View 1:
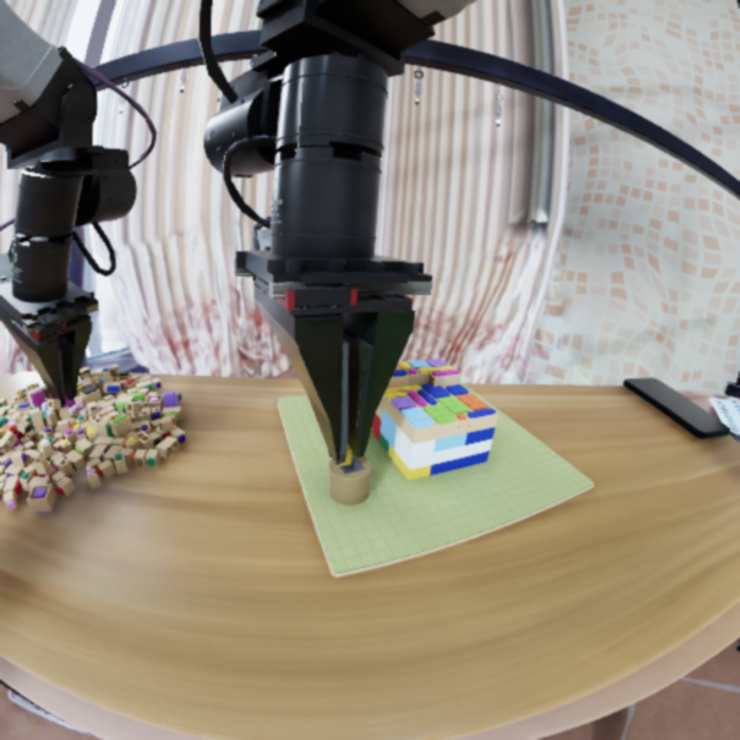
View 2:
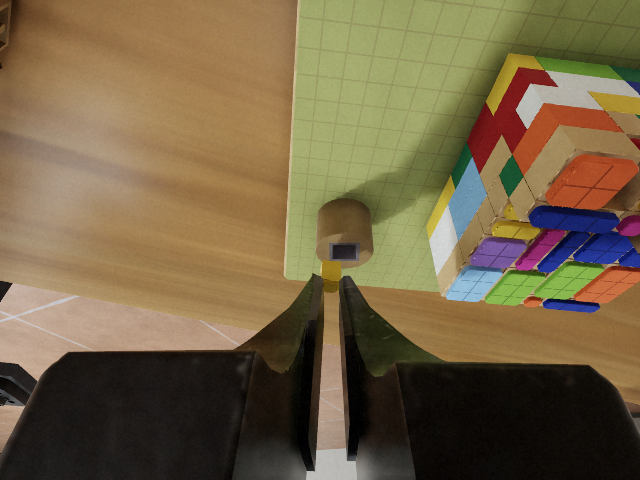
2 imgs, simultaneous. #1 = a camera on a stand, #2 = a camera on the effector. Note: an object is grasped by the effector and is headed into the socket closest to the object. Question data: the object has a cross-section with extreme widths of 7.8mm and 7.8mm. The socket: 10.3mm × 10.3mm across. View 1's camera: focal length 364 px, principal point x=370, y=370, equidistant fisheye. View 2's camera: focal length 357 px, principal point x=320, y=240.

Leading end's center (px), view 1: x=342, y=461
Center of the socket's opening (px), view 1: x=350, y=465
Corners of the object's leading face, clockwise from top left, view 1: x=334, y=458, x=347, y=456, x=351, y=464, x=337, y=466
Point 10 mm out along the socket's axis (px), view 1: x=350, y=451
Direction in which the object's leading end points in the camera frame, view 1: [-0.06, 0.93, 0.35]
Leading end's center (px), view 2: x=330, y=266
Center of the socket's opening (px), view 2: x=344, y=252
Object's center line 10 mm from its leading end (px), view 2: x=330, y=286
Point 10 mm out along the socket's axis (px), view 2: x=344, y=271
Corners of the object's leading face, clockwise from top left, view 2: x=322, y=260, x=340, y=261, x=337, y=272, x=319, y=270
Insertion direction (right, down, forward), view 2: [0.03, -0.77, 0.63]
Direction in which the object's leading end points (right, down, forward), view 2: [0.02, -0.76, 0.65]
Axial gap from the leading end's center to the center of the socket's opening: 6.1 mm
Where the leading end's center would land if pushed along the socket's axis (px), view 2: x=330, y=254
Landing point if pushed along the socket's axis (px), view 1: x=342, y=469
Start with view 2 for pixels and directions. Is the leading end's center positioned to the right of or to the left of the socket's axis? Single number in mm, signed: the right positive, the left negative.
-6.0
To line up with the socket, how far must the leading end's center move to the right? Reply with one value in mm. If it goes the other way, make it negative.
6.0
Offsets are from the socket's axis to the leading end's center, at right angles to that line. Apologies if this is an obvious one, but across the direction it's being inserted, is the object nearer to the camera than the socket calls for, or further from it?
further
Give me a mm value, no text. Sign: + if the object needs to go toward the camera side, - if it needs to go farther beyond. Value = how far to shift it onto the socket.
2.0
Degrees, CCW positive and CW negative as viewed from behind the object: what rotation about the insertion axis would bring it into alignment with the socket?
8.6°
